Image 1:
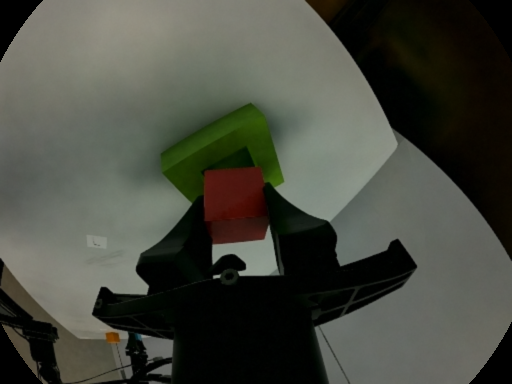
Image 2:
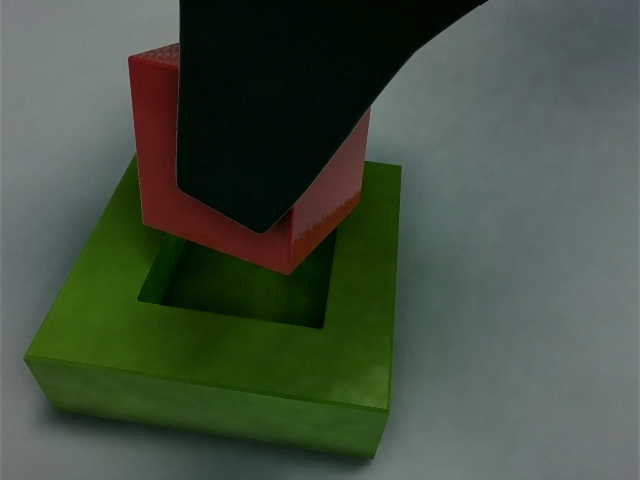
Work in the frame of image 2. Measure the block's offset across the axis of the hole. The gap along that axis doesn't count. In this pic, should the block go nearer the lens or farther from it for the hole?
Nearer
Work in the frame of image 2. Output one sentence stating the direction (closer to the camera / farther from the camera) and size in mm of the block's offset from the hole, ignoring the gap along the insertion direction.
The block is 2.3 mm farther from the camera.
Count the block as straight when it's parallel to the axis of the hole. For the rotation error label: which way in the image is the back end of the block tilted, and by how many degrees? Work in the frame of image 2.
Right, 2°
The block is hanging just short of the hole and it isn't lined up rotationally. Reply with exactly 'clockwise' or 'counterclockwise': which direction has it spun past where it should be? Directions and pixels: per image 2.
clockwise
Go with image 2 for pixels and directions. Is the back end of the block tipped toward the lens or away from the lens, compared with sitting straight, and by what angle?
Away from the lens, 16°
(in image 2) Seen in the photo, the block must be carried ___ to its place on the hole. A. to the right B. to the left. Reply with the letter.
B
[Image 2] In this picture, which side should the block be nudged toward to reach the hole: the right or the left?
It should be nudged toward the left.
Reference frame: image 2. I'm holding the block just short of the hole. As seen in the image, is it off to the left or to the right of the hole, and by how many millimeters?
To the right, 2.6 mm
